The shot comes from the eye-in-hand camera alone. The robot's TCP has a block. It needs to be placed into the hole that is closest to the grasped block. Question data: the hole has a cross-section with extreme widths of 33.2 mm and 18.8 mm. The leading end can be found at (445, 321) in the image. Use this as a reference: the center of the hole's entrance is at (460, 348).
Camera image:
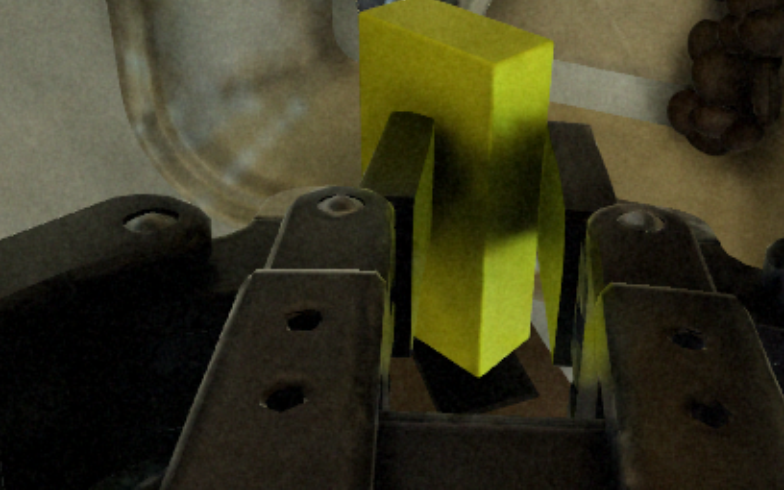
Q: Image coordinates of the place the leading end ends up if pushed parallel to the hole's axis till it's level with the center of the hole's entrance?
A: (443, 400)
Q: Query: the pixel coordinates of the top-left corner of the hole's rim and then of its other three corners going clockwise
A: (394, 308), (473, 290), (533, 392), (444, 418)
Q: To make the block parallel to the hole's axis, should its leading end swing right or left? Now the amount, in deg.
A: 0°
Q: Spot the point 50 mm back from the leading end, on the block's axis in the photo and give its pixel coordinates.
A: (453, 74)
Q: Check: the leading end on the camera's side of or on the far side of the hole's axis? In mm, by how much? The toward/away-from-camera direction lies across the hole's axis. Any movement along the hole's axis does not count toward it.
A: Camera's side, 14 mm
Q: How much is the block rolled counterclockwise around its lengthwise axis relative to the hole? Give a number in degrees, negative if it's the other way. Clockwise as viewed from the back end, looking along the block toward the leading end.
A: 28
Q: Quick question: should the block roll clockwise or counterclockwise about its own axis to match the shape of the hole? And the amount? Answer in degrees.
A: Clockwise, 28°
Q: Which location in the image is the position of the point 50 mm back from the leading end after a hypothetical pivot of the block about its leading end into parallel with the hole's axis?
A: (451, 77)
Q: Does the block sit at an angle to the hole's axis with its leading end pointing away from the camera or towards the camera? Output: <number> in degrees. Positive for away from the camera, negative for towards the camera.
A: -1
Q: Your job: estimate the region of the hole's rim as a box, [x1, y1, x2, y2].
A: [394, 290, 533, 418]
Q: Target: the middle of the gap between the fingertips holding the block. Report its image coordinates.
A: (486, 177)
